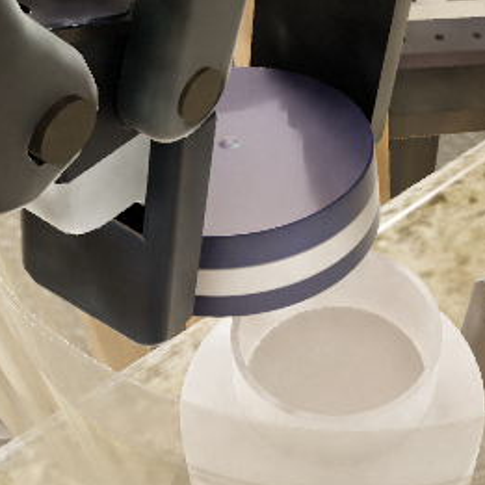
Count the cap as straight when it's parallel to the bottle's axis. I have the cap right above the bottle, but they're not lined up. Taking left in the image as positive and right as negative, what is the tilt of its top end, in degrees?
2°

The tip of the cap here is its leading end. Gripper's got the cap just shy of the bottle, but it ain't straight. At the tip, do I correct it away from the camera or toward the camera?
Away

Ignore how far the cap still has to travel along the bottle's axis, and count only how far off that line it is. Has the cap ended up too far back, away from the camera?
Yes

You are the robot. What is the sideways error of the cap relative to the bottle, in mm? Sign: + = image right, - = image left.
-13.8 mm

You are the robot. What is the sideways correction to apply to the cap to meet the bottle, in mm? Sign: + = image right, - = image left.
+13.8 mm

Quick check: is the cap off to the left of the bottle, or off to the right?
It's off to the left.
